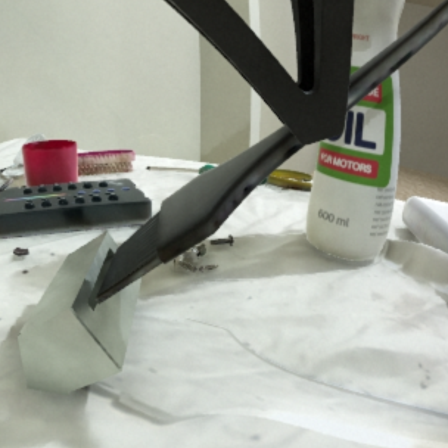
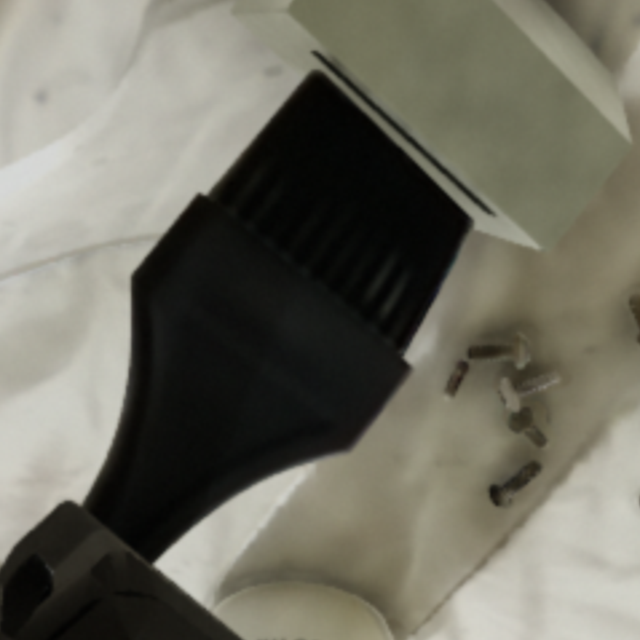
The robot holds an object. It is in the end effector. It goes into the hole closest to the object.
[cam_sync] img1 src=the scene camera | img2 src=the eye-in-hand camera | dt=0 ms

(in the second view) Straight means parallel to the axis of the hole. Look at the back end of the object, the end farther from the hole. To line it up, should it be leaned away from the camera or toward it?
Away

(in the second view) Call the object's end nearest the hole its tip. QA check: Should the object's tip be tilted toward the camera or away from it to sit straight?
The tip should be tilted 7° toward the camera.

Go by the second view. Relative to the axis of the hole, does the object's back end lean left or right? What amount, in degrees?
0 deg

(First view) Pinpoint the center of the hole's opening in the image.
(103, 275)

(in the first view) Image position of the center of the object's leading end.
(107, 273)

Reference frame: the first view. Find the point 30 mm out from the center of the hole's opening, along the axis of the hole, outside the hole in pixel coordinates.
(170, 236)

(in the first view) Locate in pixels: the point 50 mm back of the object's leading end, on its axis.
(216, 194)

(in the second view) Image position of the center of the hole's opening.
(407, 137)

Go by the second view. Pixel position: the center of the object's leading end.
(400, 147)

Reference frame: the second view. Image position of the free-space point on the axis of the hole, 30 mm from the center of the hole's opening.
(300, 279)

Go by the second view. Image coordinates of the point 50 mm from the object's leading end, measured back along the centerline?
(227, 381)

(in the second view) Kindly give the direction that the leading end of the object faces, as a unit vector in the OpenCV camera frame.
[0.59, -0.81, 0.00]

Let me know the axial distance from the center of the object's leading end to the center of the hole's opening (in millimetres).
2.0 mm

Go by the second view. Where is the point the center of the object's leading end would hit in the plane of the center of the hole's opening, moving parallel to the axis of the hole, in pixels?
(407, 137)

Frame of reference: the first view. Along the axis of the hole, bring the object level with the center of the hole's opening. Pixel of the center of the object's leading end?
(103, 275)

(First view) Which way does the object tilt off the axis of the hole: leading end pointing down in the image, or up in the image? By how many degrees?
Down, 5 deg

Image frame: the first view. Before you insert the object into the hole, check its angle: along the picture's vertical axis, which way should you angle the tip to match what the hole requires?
Up
